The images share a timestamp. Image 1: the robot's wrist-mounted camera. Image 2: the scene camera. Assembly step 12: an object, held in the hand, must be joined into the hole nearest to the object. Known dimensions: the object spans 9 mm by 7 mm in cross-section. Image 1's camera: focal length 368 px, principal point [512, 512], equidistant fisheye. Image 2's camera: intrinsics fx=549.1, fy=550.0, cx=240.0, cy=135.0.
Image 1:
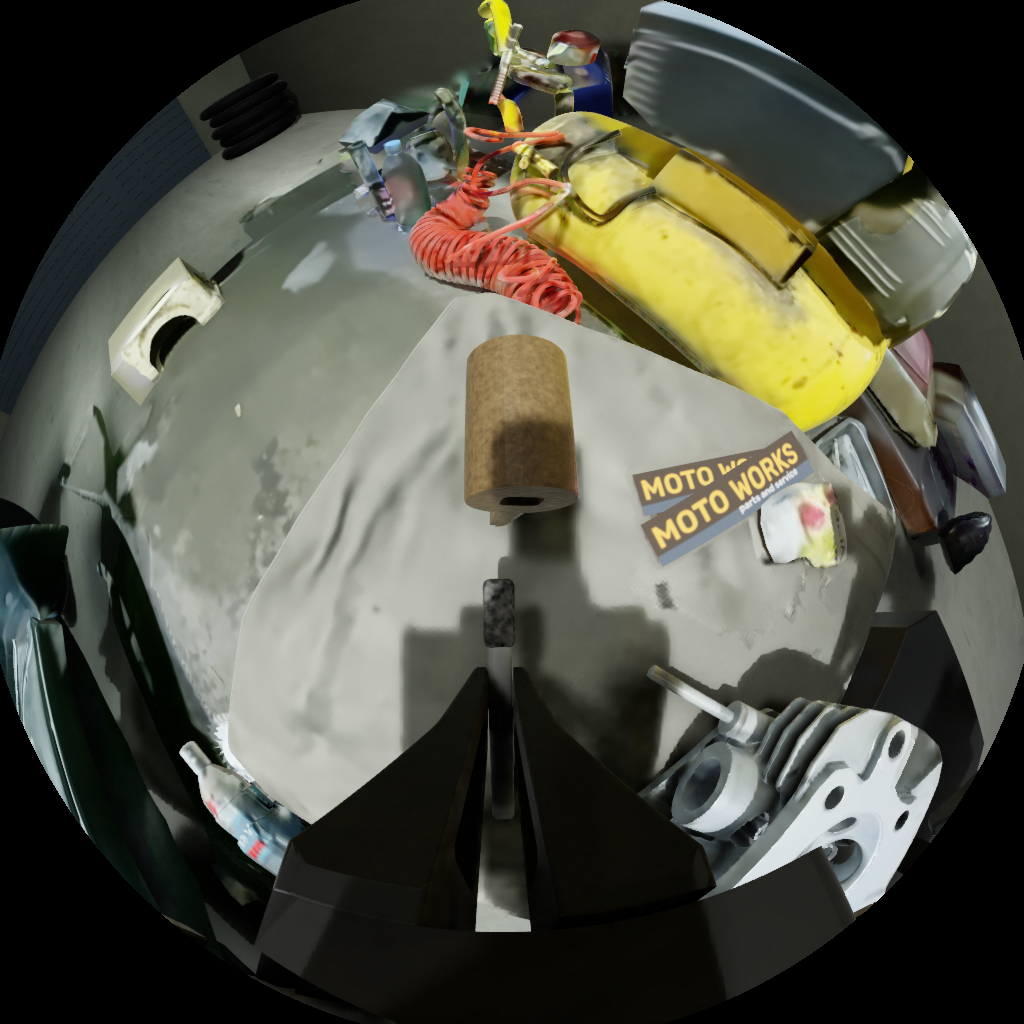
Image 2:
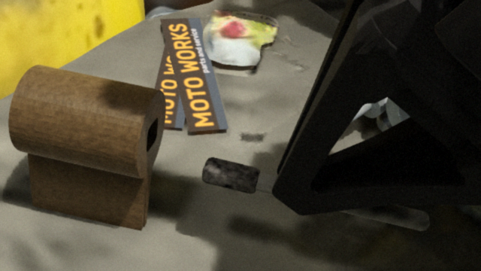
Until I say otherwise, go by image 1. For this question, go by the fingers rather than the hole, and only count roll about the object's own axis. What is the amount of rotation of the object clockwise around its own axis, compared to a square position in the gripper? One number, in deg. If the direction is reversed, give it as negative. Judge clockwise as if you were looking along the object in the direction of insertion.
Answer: 6

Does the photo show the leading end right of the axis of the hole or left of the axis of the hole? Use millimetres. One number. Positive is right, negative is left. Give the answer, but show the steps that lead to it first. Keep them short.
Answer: Leading end at [498, 578], hole at [521, 501]
Gap along the axis ≈ 21.8 mm
Pushed straight in, it lands at [496, 505]
Its miss has a component of 25.0 px left
Scale that way ≈ 3.41 px/mm
Offset = 25.0 / 3.41 = 7.3 mm
Answer: -7.3

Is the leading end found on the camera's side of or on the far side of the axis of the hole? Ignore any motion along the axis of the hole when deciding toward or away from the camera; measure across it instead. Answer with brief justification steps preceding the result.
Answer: Image 1: leading end at [498, 578], hole at [521, 501]
Image 2: leading end at [204, 168], hole at [152, 134]
Let g be the gap along the axis, d the offset away from image 1's camera, and s the offset to the right in image 1
s ≈ -7.3 mm
In image 1 it looks 22.1 mm out along the axis: 0.97 g + 0.24 d + 0.01 s = 22.1
In image 2 it looks 8.0 mm across the axis (down is positive): 0.75 d - 0.66 s = 8.0
Solving: g = 21.8 mm, d = 4.2 mm
Answer: Far side

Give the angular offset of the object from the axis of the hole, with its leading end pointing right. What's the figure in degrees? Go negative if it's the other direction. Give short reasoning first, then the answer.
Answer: Leading end at [498, 578]
50 mm back along its center line: [501, 740]
If it were straight, that would be at [502, 741]
The difference has a component of 1.8 px left
At about 3.35 px/mm, that's 1.8 / 3.35 = 0.5 mm
Its tail end leans asin(0.5 / 50) = 1° that way, so its leading end points right
Answer: 1

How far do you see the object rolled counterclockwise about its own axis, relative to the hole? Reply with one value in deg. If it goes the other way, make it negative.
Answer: 4

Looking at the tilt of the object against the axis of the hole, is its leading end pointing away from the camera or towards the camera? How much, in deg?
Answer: Towards, 1 degree
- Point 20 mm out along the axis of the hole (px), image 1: [523, 571]
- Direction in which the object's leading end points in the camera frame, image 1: [-0.02, -0.98, 0.20]
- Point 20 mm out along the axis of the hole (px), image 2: [205, 146]
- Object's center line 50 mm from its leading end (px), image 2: [342, 201]
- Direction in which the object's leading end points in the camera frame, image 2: [-0.97, -0.22, 0.09]
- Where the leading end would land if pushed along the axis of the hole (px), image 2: [145, 155]
